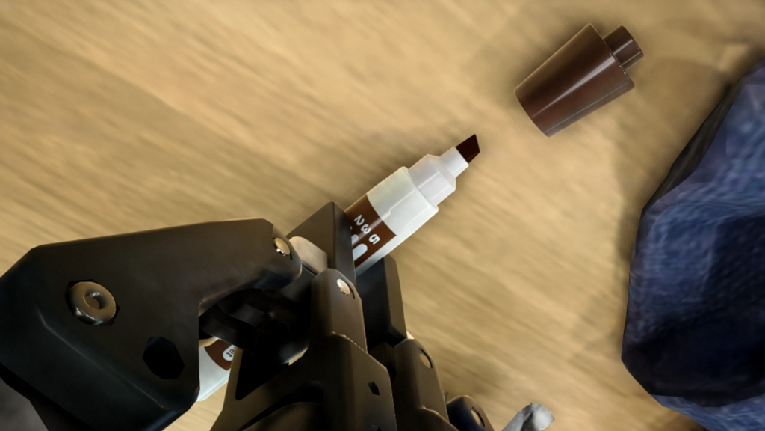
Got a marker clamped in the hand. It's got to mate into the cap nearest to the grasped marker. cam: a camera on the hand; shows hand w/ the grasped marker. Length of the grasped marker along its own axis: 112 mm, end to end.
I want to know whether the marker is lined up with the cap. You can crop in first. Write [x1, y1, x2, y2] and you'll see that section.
[360, 0, 590, 230]
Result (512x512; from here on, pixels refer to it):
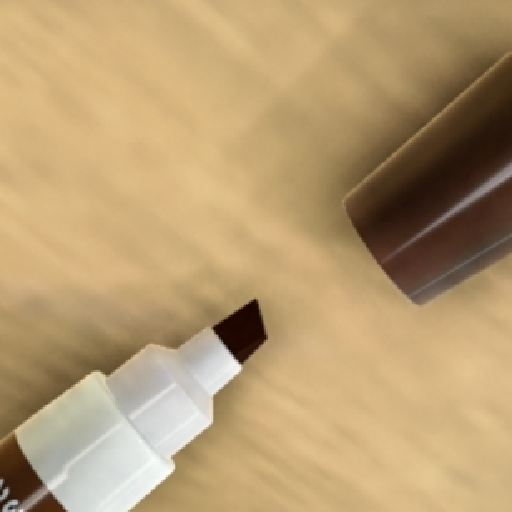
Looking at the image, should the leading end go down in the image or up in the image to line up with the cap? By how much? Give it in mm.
Down, 2.6 mm
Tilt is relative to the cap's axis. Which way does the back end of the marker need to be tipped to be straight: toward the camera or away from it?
The back end needs to be tipped away from the camera.
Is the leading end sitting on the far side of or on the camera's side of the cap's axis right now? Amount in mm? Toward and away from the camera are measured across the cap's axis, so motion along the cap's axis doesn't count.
Far side, 2.0 mm
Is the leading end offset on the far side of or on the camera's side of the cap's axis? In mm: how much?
Far side, 2.0 mm
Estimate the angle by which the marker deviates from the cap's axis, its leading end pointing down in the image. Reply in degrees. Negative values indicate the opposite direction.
-3
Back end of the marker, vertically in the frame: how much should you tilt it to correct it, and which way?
3°, up
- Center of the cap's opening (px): [382, 252]
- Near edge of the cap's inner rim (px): [375, 258]
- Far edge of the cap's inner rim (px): [388, 247]
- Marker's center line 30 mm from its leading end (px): [75, 462]
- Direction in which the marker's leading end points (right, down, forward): [0.77, -0.61, -0.19]
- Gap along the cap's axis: 15.2 mm
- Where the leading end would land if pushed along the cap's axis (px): [370, 233]
